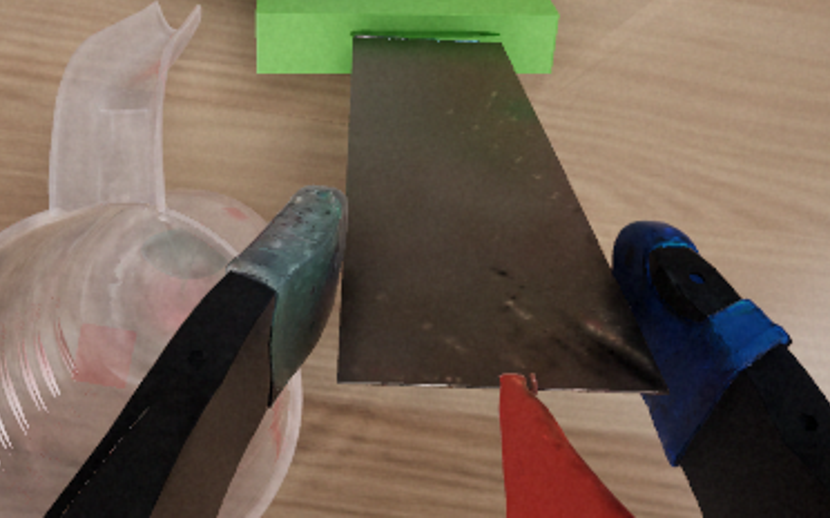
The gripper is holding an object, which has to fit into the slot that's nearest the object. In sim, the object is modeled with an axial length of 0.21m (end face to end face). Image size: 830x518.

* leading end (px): (427, 39)
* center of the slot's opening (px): (425, 33)
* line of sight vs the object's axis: 18.1 degrees
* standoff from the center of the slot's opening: 2.9 mm
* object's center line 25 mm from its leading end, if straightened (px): (439, 81)
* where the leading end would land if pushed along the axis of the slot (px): (426, 34)
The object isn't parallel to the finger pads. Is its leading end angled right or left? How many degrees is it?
left, 4.3 degrees
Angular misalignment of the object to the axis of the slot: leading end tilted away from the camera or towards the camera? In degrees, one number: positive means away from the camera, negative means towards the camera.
9.9
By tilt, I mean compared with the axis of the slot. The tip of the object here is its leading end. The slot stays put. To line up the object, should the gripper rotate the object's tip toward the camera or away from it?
Rotate the tip 9.9° toward the camera.
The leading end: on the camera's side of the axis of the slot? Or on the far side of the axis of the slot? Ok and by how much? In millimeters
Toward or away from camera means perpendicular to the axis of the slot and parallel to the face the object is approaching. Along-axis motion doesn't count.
far side, 0.4 mm
